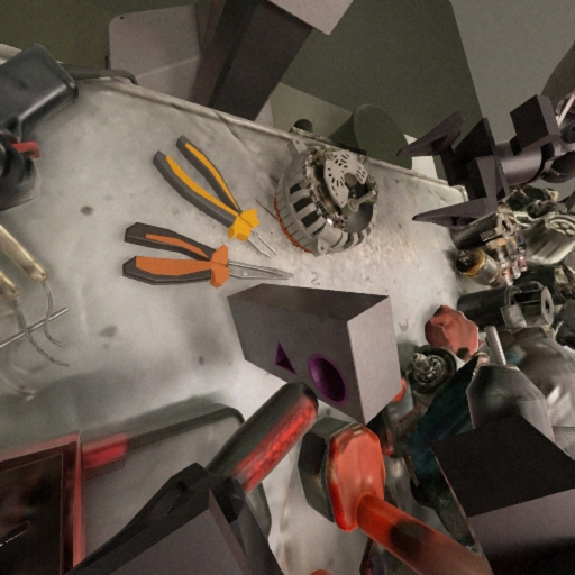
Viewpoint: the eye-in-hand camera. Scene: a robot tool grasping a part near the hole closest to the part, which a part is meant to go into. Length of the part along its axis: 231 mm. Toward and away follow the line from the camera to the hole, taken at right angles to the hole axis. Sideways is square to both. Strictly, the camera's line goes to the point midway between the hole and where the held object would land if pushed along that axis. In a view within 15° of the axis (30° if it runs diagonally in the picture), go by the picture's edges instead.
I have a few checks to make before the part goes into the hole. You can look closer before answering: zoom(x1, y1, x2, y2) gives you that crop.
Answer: zoom(160, 290, 380, 510)
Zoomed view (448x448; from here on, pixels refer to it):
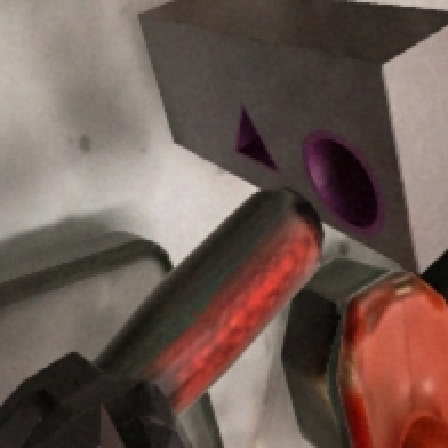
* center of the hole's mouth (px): [341, 182]
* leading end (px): [299, 213]
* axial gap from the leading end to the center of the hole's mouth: 21.7 mm
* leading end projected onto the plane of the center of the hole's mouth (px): [345, 179]
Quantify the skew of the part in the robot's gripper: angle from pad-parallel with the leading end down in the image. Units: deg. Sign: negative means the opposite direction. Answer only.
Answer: -4
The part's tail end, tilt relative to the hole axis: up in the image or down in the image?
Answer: down
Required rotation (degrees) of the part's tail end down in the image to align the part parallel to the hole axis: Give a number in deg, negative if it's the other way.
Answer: -10
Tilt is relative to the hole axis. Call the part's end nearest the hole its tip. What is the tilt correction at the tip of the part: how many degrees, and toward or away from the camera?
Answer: 2° toward the camera
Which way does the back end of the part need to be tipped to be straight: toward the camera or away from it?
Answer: The back end needs to be tipped away from the camera.
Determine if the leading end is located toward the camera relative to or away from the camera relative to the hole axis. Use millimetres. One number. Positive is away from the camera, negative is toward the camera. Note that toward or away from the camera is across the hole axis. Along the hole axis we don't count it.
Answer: -3.0
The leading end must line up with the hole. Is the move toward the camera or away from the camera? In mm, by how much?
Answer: away, 3.0 mm
